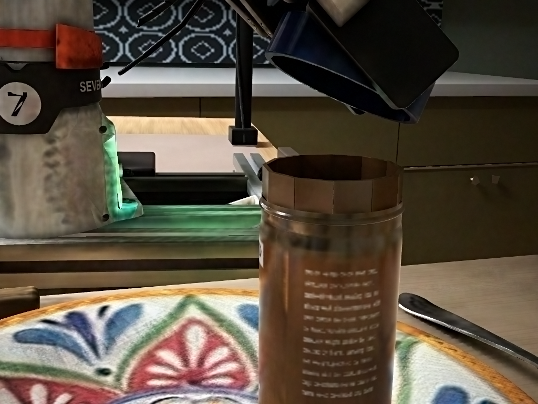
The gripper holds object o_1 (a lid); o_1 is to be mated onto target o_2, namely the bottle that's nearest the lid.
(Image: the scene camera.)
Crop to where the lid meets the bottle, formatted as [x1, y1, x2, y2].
[220, 0, 490, 270]
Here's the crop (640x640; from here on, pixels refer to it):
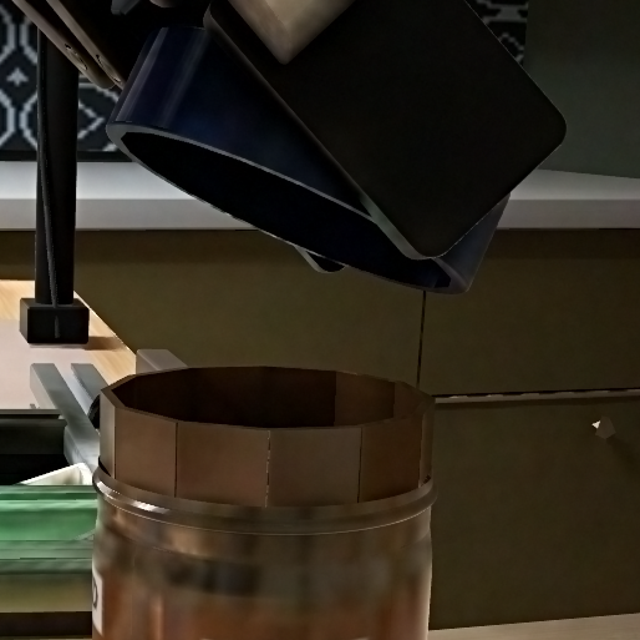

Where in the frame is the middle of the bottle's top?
[267, 391]

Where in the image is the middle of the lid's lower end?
[284, 212]

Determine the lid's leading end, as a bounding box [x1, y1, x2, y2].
[104, 123, 468, 295]

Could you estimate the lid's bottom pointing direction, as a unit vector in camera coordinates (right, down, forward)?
[-0.41, 0.91, 0.06]

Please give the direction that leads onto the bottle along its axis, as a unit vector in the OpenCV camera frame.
[-0.02, 0.97, 0.25]

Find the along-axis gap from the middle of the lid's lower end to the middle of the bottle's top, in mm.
24 mm

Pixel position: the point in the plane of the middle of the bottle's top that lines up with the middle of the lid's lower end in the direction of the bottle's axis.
[274, 395]

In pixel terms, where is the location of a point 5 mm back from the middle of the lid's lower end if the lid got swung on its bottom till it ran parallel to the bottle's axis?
[286, 173]

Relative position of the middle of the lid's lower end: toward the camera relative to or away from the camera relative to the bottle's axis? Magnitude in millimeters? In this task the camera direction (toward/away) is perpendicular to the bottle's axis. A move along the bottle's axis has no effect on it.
Toward, 2 mm

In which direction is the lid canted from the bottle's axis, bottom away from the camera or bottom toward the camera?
Toward

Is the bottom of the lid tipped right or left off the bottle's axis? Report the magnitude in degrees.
Left, 22°
